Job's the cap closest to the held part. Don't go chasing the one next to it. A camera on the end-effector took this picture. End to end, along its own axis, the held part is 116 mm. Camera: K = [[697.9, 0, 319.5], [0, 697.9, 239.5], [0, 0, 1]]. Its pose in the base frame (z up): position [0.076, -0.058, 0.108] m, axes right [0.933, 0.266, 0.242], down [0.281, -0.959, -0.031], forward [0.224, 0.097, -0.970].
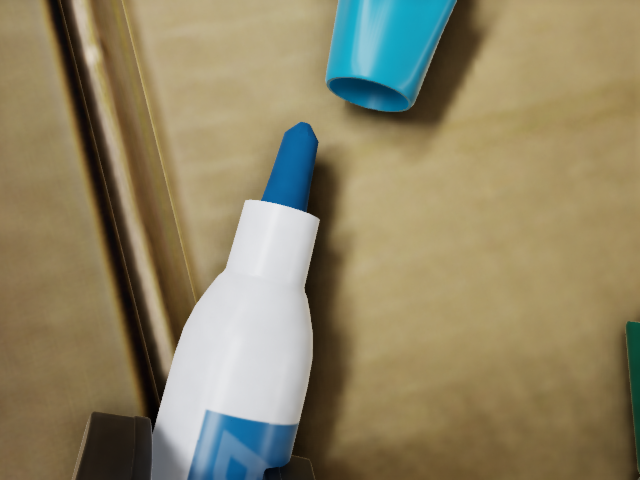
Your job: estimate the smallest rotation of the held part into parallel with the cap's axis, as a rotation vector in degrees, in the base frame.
[1, 0, -1]
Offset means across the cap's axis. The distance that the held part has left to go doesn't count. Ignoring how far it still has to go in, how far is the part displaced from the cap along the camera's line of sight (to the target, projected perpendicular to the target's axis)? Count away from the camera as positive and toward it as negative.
-0.7 mm
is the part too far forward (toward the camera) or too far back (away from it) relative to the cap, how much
too far forward, 0.7 mm
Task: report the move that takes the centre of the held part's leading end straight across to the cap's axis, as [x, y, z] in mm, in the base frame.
[7.2, 0.0, 0.8]
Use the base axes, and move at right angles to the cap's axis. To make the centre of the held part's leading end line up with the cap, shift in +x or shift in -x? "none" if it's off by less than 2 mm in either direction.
+x
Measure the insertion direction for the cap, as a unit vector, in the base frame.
[0.00, 1.00, 0.00]
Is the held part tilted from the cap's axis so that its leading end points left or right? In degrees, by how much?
left, 1.4°
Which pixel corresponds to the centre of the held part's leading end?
(304, 124)
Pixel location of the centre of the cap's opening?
(368, 95)
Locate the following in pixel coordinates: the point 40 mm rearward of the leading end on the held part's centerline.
(227, 424)
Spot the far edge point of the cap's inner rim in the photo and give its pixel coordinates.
(364, 106)
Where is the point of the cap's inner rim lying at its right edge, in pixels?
(408, 106)
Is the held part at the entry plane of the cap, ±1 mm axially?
no
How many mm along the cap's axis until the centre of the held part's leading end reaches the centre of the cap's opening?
6.4 mm
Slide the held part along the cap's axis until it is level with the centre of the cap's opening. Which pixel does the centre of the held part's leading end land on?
(317, 78)
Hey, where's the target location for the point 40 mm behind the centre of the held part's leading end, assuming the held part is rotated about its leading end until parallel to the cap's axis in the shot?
(220, 421)
